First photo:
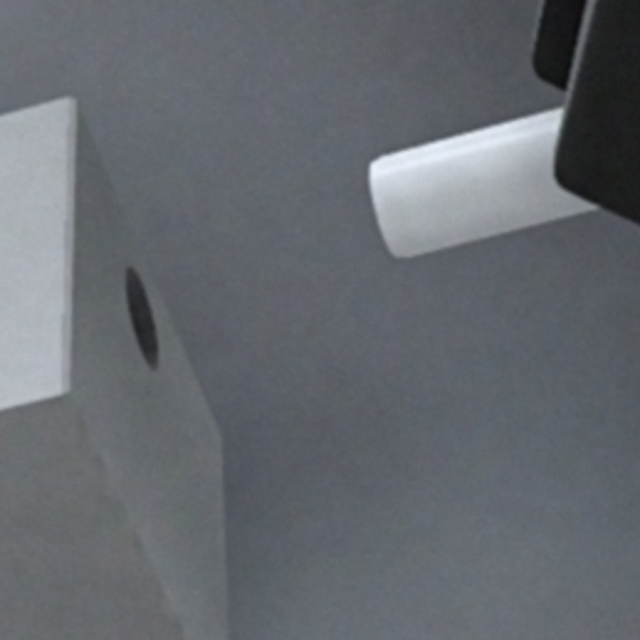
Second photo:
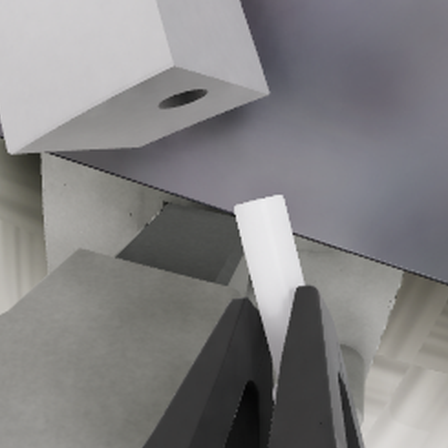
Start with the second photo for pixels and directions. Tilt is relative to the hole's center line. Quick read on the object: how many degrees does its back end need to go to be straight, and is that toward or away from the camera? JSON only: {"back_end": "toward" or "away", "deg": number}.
{"back_end": "away", "deg": 2}

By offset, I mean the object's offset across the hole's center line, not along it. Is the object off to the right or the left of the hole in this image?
The right

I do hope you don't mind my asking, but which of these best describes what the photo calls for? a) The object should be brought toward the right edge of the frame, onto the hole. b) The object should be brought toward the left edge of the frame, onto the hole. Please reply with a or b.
b

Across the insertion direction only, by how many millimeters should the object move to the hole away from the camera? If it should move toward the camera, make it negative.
+2.1 mm

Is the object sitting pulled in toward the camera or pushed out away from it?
Pulled in toward the camera, 2.1 mm.

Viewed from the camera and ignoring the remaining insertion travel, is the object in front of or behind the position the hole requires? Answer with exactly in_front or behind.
in_front

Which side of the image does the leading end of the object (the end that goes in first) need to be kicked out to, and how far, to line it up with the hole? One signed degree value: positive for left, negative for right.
4°
